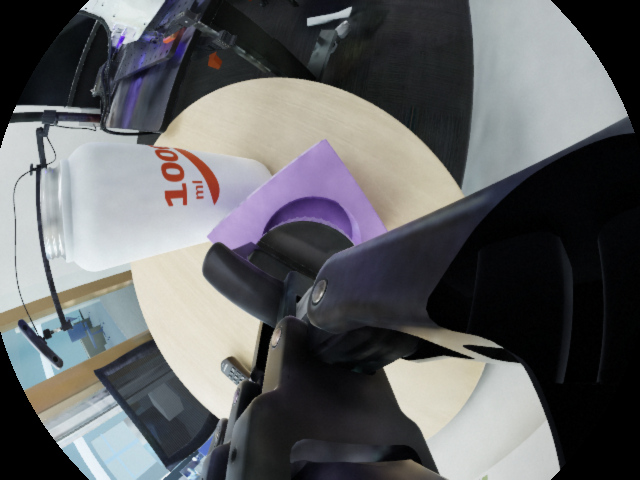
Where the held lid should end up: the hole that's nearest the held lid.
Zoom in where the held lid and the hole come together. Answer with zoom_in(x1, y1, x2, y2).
zoom_in(150, 110, 380, 340)
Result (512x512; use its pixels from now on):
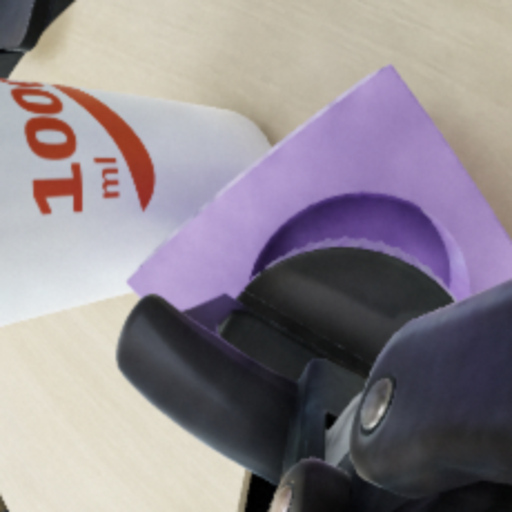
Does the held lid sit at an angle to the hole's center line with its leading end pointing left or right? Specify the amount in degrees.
8° right
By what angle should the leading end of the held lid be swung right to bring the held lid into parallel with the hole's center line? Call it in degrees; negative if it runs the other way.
-8
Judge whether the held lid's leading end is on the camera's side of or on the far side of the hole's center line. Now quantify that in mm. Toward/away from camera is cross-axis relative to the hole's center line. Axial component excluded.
7 mm to the far side
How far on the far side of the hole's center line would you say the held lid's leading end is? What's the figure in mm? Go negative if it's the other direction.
7
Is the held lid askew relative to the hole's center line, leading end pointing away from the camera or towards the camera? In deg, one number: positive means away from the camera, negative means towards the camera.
10
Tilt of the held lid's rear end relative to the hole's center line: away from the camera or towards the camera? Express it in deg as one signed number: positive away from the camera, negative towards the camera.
-10
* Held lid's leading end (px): (348, 356)
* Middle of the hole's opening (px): (361, 307)
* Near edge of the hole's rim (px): (322, 199)
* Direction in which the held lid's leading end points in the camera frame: [0.00, -0.21, 0.98]
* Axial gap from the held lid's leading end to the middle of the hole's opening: 14 mm
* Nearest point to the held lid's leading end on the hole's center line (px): (369, 324)
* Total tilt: 13°
